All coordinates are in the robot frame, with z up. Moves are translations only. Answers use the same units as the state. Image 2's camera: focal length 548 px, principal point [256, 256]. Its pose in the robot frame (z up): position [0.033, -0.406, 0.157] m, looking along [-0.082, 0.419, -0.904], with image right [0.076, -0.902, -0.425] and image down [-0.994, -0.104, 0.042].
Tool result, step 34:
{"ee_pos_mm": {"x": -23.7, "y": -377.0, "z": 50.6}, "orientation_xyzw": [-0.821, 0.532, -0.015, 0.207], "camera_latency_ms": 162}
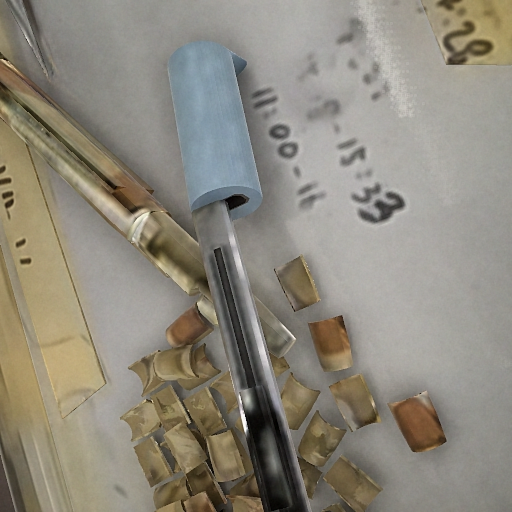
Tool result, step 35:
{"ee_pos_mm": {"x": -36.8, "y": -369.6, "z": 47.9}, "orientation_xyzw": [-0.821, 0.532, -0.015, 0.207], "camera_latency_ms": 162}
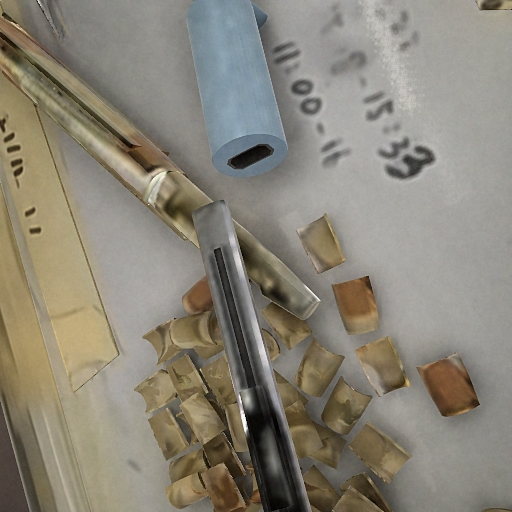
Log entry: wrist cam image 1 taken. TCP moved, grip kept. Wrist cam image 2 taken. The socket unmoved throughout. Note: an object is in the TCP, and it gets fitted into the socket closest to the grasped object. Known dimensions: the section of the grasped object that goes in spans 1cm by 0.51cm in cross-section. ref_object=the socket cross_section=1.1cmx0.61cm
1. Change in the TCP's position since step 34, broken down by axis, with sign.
{"x": -13.1, "y": 7.4, "z": -2.7}
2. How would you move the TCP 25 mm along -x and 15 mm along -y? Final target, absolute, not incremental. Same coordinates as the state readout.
{"x": -61.8, "y": -384.6, "z": 47.9}
